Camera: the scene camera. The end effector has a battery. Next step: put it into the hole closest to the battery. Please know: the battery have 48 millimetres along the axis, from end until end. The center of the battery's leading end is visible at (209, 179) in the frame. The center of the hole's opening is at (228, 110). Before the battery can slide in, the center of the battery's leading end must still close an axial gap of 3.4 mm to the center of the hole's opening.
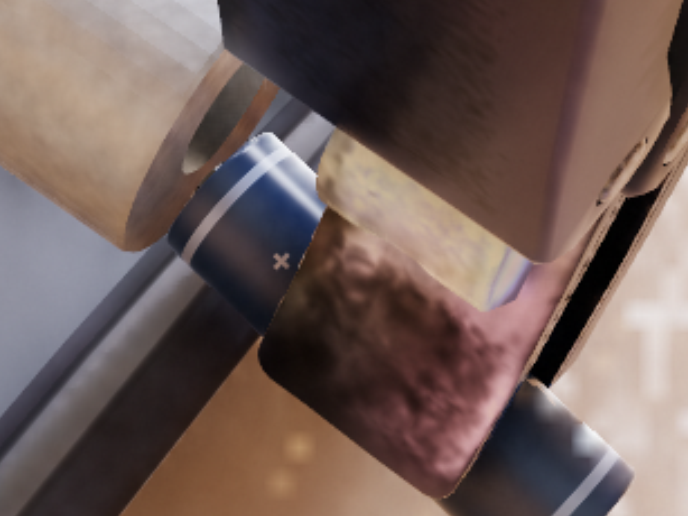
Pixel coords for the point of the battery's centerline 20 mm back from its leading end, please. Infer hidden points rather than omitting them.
(360, 323)
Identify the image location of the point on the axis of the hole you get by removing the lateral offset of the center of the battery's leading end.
(256, 129)
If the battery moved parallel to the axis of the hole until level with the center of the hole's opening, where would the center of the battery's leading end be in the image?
(180, 159)
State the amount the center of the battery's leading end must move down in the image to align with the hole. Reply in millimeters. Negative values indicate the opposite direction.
-6.6
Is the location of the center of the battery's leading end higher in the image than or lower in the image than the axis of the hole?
lower
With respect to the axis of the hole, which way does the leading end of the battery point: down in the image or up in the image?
up
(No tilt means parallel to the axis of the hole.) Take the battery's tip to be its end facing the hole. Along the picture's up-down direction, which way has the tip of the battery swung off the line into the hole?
Upward
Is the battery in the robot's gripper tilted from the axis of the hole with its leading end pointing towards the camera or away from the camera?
away
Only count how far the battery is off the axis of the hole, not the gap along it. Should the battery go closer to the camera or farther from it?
Farther
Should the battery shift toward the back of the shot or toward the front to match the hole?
Toward the back
